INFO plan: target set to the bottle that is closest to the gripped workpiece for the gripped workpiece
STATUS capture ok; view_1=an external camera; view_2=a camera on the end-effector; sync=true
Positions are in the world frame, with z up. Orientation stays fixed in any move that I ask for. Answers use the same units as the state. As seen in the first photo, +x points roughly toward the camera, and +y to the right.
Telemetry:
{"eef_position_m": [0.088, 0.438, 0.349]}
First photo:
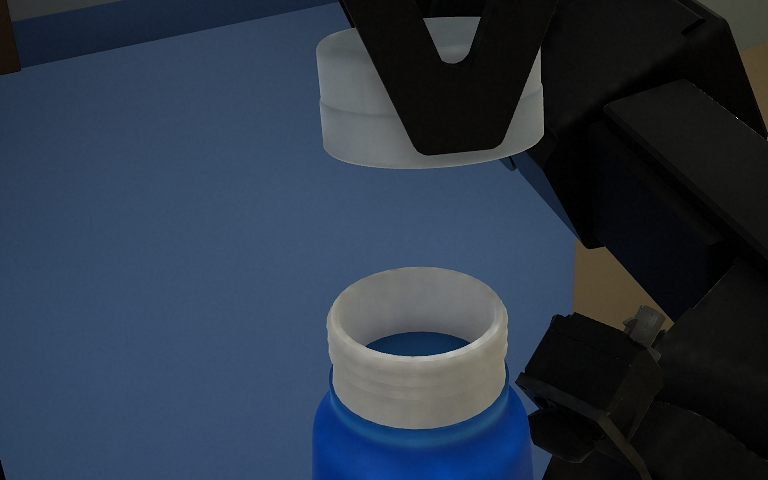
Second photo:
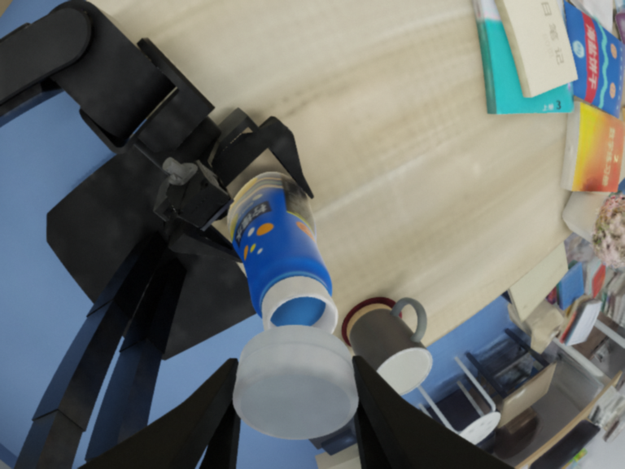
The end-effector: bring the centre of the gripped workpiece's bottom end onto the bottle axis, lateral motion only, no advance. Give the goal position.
[0.097, 0.435, 0.349]
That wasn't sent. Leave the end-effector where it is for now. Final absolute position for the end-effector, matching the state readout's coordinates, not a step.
[0.088, 0.438, 0.349]
